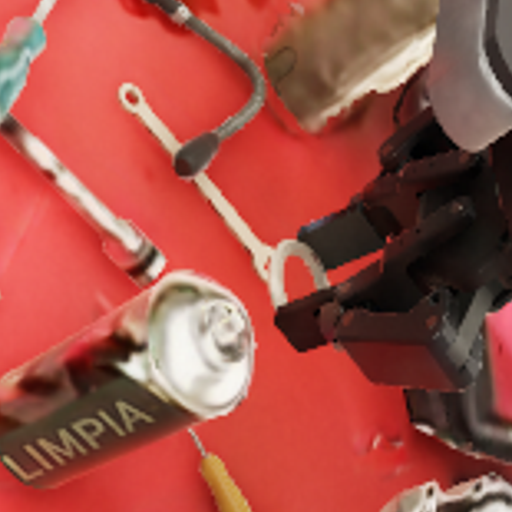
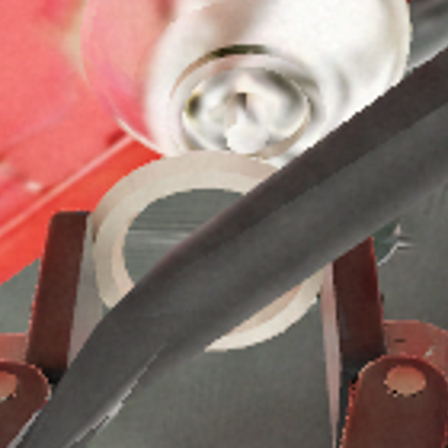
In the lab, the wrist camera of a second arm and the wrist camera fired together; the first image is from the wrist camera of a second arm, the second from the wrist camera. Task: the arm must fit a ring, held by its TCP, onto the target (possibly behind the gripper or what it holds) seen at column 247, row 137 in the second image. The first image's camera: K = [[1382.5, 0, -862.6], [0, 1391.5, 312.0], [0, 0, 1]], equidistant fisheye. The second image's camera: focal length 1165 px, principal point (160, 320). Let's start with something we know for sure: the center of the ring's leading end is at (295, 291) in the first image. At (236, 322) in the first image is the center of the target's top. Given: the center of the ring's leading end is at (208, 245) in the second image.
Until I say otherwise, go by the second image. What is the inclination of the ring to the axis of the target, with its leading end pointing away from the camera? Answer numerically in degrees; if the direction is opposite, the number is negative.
+8
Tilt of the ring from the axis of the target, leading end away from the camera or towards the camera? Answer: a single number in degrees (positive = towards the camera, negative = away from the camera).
-8
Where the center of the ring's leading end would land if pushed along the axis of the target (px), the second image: (208, 117)
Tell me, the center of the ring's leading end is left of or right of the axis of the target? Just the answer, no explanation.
Left
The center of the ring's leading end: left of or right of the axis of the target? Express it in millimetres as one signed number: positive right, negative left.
-7.1
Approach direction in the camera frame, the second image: [0.02, -0.78, 0.63]
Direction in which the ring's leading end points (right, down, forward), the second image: [0.04, -0.68, 0.73]
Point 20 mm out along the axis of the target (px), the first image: (265, 306)
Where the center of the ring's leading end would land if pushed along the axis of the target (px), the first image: (249, 317)
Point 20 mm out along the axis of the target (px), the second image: (249, 214)
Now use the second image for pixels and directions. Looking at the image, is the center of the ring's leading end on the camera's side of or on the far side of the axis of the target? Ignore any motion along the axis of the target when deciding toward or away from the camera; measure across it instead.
Camera's side
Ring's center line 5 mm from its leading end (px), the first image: (304, 288)
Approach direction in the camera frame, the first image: [0.03, 0.33, 0.94]
